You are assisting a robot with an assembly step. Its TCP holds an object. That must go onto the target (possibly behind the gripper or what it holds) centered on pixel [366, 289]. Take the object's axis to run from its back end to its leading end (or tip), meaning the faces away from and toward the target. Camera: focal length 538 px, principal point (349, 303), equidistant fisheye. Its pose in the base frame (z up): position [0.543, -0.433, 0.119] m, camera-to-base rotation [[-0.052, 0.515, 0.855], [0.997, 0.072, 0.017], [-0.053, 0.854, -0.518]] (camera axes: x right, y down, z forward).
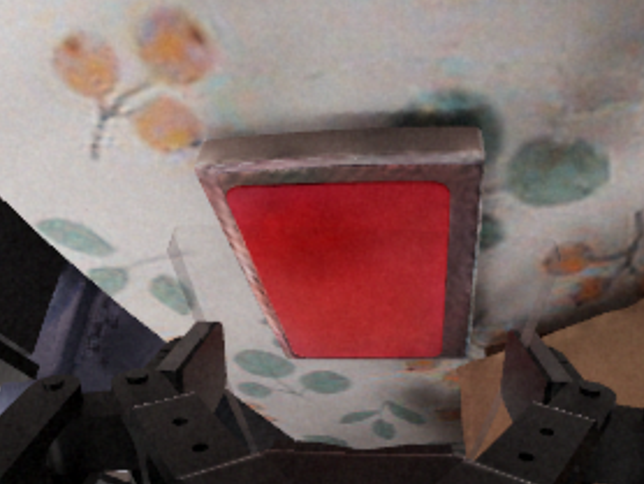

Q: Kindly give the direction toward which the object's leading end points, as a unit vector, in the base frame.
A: [0.09, -0.01, -1.00]
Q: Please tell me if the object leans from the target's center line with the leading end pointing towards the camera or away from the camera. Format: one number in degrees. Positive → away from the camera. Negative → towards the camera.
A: 5
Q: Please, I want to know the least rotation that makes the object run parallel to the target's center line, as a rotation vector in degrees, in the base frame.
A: [0, 5, 0]
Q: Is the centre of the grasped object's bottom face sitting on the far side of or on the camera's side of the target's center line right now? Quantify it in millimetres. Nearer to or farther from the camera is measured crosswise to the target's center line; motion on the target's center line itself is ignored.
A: 14.5 mm to the camera's side
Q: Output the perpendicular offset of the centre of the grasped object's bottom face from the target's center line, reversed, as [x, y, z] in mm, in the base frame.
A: [14.5, -0.8, 0.0]
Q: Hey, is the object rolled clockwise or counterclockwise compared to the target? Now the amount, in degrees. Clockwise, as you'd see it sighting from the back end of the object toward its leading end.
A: 6° clockwise
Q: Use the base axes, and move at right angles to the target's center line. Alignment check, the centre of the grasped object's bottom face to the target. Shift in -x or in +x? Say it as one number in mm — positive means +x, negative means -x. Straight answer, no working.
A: 14.5
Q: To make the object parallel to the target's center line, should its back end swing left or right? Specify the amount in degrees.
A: 1° left
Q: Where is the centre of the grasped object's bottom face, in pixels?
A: (367, 380)
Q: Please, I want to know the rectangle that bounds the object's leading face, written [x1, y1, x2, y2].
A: [171, 225, 574, 457]
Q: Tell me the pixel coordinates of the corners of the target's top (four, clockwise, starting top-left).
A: (209, 176), (493, 165), (463, 361), (292, 361)
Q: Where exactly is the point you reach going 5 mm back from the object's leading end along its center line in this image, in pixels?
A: (366, 395)
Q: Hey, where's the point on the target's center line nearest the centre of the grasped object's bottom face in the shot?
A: (361, 398)
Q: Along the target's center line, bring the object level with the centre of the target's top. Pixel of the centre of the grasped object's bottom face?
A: (371, 266)
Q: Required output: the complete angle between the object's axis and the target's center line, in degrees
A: 5
